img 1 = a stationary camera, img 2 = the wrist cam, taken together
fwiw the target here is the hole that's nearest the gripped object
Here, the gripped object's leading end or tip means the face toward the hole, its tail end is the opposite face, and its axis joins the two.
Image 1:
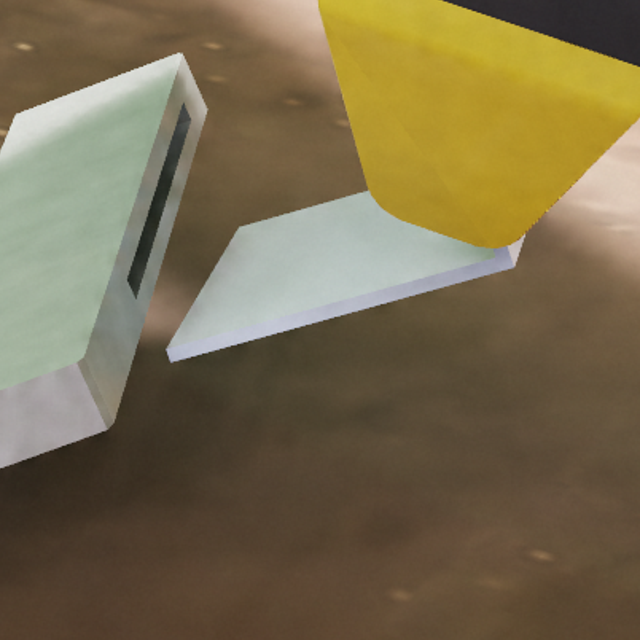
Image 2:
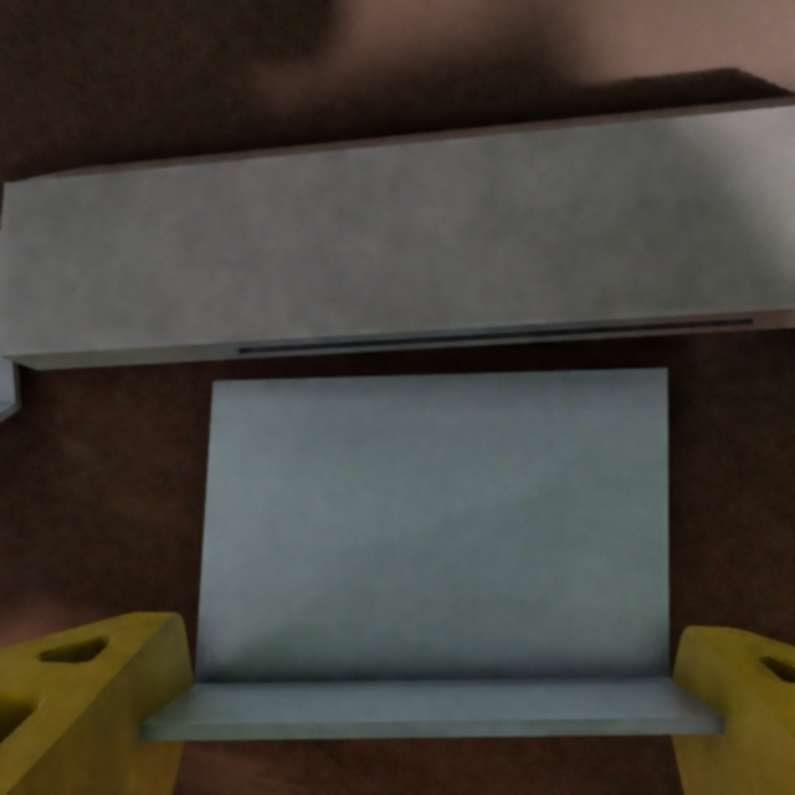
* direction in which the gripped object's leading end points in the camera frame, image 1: [-0.94, 0.28, 0.19]
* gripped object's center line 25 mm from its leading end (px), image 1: (422, 228)
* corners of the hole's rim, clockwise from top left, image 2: (231, 348), (758, 318), (753, 324), (239, 353)
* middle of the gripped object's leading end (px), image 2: (437, 375)
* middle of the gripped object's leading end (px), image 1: (206, 291)
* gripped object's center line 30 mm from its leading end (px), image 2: (444, 624)
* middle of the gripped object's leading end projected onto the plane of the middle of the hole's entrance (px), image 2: (437, 361)

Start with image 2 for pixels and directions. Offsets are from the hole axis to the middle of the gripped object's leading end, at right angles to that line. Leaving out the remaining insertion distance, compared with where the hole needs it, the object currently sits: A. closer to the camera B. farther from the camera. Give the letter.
B
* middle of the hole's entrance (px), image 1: (160, 195)
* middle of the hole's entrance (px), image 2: (482, 337)
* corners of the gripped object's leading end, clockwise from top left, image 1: (238, 227), (243, 239), (170, 362), (166, 349)
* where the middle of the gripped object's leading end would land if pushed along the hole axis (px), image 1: (191, 296)
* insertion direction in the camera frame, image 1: [-0.92, 0.35, 0.21]

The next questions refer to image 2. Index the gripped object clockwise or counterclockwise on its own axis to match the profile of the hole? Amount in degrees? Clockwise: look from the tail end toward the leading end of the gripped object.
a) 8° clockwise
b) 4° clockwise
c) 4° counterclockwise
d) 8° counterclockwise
d

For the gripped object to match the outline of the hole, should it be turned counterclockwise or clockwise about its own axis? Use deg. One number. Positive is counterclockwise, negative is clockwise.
8
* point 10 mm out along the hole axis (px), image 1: (243, 164)

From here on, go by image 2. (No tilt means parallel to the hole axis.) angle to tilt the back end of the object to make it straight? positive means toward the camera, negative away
+4°

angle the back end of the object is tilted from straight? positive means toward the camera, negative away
-4°
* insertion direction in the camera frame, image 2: [-0.01, -0.98, 0.19]
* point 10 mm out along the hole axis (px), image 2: (485, 426)
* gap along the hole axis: 1.8 mm

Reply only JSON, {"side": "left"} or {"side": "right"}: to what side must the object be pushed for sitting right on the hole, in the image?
{"side": "right"}

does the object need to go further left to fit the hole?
no

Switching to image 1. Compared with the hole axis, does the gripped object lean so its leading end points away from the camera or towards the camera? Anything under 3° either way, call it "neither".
neither
